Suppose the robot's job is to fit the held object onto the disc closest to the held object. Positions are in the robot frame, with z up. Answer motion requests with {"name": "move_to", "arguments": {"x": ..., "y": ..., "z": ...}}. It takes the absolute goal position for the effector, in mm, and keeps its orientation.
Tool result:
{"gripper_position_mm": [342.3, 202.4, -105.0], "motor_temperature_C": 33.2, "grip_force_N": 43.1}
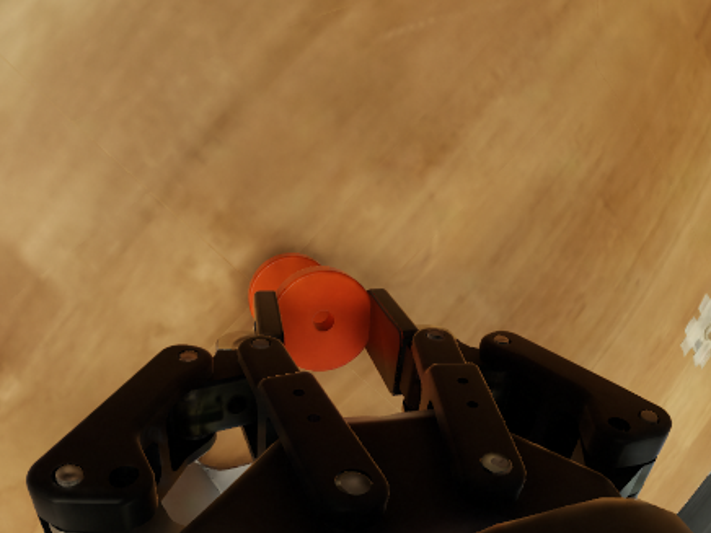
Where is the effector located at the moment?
[342.3, 202.4, -105.0]

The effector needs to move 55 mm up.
{"name": "move_to", "arguments": {"x": 342.3, "y": 202.4, "z": -50.0}}

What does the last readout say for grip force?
43.1 N
